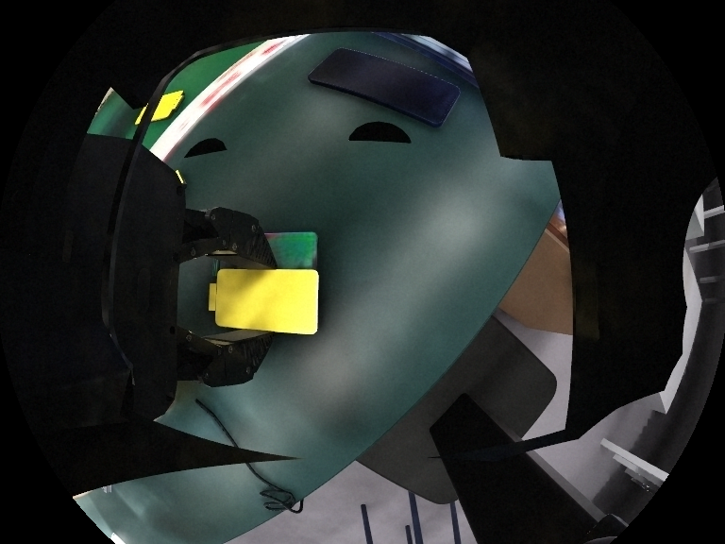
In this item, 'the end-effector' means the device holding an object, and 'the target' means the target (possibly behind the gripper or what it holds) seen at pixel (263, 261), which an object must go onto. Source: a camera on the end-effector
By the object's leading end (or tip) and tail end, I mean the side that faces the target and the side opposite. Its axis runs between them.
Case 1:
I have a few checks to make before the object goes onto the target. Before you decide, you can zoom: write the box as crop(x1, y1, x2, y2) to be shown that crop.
crop(140, 180, 390, 430)
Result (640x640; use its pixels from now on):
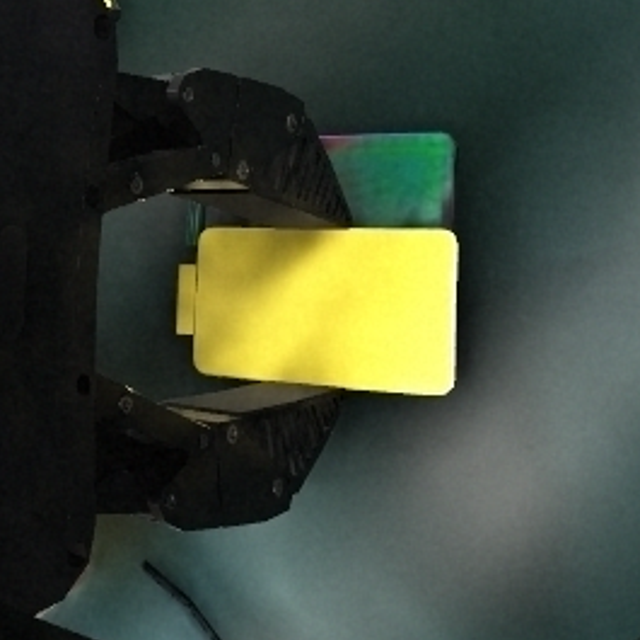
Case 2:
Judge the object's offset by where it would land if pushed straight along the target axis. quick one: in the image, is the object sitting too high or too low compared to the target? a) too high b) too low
b
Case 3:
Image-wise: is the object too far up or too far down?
Too far down
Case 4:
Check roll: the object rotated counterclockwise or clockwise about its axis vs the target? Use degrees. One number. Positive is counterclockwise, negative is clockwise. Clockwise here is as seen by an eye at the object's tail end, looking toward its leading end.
0
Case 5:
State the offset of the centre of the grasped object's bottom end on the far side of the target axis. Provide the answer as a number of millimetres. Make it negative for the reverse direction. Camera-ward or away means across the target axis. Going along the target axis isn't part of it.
-7.1
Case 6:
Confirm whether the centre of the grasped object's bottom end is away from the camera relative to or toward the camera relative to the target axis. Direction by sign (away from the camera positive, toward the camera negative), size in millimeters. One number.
-7.1
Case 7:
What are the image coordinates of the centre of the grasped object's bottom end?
(314, 306)
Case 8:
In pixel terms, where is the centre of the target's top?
(317, 208)
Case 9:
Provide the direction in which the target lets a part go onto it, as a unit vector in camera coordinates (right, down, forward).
[0.04, 0.10, 0.99]
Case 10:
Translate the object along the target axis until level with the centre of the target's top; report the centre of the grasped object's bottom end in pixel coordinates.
(321, 306)
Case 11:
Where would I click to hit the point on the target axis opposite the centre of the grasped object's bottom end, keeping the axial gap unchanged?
(310, 205)
